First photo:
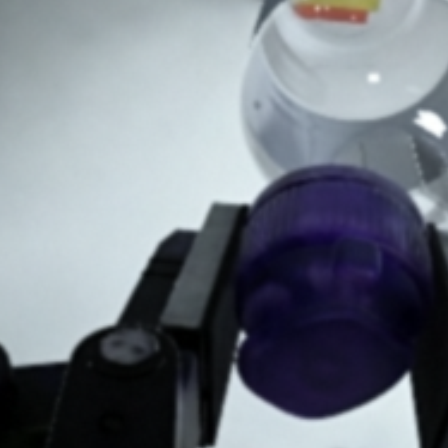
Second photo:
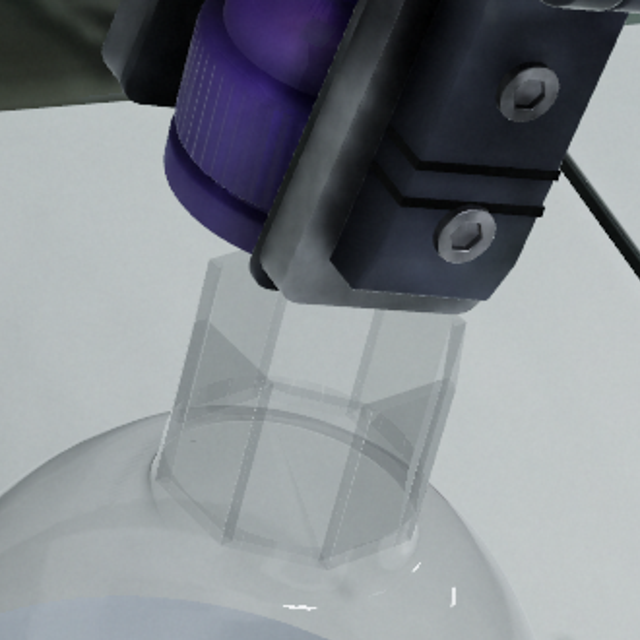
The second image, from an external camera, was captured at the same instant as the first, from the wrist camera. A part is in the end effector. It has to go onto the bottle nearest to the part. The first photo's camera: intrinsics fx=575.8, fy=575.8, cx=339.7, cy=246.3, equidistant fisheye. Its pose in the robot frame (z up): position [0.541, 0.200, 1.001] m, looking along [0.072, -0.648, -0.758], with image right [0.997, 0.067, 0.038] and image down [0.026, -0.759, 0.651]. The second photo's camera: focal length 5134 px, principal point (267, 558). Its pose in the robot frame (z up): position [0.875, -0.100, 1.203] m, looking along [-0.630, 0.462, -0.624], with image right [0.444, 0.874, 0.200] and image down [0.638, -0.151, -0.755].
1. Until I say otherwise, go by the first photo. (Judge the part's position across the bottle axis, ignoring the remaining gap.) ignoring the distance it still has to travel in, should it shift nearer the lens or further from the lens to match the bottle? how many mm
further from the lens, 7.2 mm
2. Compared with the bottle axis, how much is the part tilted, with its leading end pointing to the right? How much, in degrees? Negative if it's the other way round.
4
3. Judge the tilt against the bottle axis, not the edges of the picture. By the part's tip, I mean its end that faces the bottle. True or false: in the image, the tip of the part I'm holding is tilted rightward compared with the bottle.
True
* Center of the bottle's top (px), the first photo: (399, 246)
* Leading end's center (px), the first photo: (334, 242)
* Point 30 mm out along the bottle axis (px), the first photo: (421, 375)
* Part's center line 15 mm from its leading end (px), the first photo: (331, 305)
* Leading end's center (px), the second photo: (329, 188)
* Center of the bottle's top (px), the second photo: (332, 321)
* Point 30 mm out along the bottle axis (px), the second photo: (401, 60)
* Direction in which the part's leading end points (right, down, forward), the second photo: [-0.18, 0.80, 0.58]
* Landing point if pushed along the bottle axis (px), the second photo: (317, 233)
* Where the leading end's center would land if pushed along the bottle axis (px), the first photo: (333, 223)
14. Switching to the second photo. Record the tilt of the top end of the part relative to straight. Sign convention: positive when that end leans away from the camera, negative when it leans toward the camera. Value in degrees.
3°
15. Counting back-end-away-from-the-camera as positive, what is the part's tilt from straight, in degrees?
3 degrees
